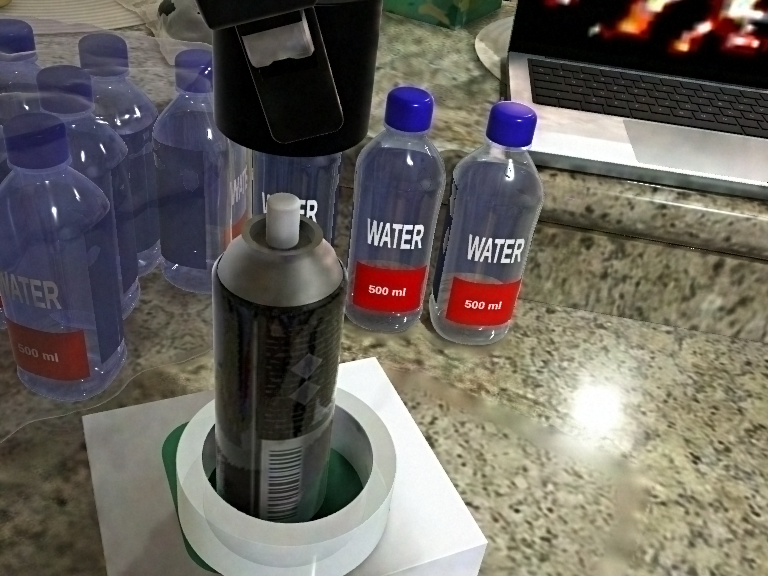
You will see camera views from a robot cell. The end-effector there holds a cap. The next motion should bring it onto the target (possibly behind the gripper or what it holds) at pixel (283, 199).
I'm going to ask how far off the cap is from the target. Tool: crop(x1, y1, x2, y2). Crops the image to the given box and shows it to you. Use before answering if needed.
crop(170, 0, 440, 270)
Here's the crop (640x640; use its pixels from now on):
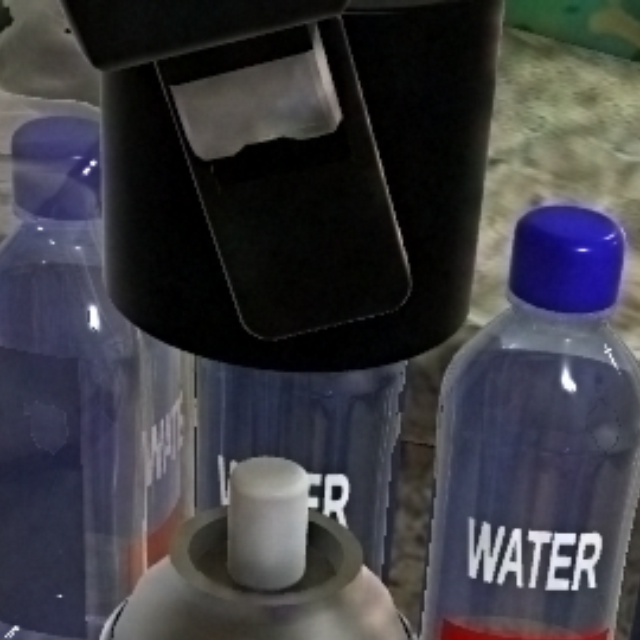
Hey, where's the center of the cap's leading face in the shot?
(289, 284)
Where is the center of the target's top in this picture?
(269, 472)
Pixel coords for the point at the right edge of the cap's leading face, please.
(470, 298)
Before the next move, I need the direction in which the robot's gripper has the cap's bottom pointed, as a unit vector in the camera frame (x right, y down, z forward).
[-0.12, 0.78, 0.61]
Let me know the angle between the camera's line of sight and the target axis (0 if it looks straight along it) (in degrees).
60.2
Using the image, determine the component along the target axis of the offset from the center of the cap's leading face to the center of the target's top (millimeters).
30.0
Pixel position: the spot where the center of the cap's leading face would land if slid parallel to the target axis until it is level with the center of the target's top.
(281, 470)
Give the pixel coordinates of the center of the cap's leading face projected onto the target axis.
(277, 286)
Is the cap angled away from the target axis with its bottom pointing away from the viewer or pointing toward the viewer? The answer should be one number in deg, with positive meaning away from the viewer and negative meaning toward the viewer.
1.9
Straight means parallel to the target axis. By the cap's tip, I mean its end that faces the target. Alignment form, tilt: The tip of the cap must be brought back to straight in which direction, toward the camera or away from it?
The tip must be brought back 1.9° toward the camera.
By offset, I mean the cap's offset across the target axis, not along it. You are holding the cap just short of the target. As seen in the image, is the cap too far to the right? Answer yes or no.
Yes
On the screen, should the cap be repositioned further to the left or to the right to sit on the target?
It should be repositioned further to the left.
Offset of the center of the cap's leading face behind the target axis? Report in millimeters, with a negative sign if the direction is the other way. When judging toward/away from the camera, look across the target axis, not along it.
0.8
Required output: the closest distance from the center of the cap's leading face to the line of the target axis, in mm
1.9
